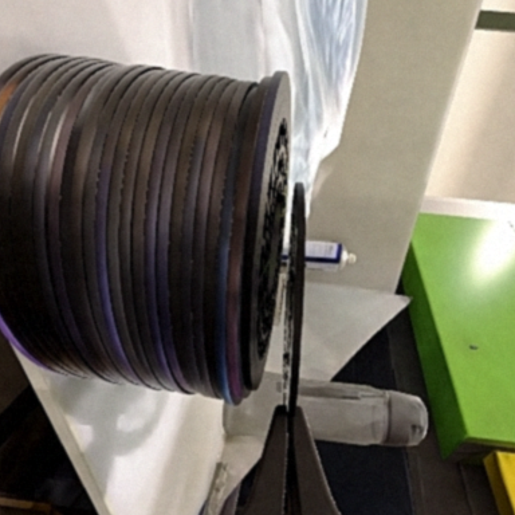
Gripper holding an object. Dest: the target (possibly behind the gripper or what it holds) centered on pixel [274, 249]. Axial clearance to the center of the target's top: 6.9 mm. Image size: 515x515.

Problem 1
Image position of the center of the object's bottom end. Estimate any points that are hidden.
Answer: (287, 314)
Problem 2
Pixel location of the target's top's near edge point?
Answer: (257, 223)
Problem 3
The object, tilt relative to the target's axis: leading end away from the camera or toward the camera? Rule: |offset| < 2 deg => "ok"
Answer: toward
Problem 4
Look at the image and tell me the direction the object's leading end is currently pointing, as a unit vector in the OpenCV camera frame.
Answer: [-1.00, -0.05, -0.01]
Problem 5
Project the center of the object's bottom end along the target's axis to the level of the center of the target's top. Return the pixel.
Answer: (271, 312)
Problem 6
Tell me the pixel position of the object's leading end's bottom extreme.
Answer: (281, 428)
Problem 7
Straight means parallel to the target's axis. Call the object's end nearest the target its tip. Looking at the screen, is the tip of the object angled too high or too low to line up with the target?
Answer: Too low
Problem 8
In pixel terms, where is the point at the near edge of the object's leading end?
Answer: (293, 330)
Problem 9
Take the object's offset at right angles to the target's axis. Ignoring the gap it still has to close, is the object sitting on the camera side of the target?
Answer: No
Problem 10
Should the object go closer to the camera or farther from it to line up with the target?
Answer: Closer
